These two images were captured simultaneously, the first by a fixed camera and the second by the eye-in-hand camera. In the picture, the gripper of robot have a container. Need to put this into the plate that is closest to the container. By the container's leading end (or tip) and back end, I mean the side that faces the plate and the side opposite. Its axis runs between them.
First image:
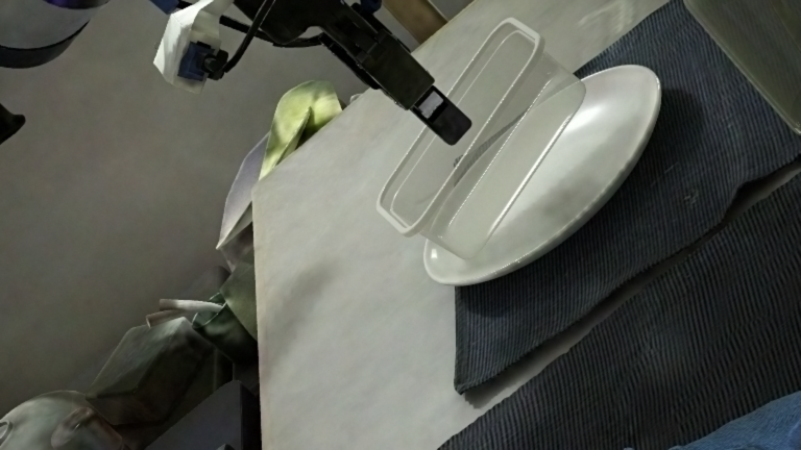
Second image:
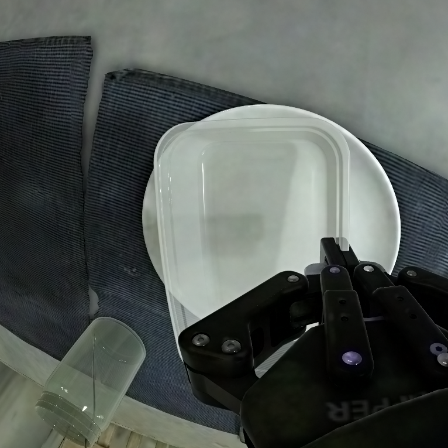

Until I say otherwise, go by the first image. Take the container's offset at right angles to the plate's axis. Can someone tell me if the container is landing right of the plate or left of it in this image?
It's landing left of it.

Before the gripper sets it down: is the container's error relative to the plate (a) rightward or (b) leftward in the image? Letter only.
b

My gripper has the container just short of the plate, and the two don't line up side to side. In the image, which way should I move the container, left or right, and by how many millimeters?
Right, 8.2 mm

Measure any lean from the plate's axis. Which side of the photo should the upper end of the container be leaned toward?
The right.

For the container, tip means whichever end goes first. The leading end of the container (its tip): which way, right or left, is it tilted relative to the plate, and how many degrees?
Right, 12°
